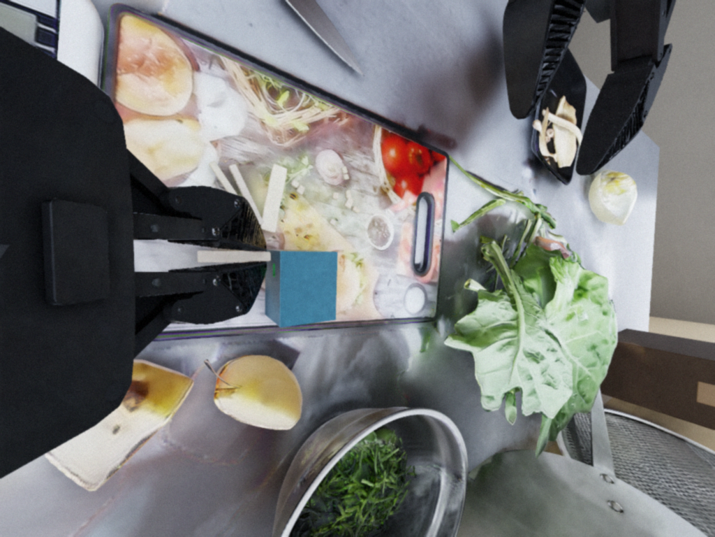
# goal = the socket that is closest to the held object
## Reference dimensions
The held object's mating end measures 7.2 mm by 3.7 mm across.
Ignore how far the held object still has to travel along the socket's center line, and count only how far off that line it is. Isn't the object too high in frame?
Yes
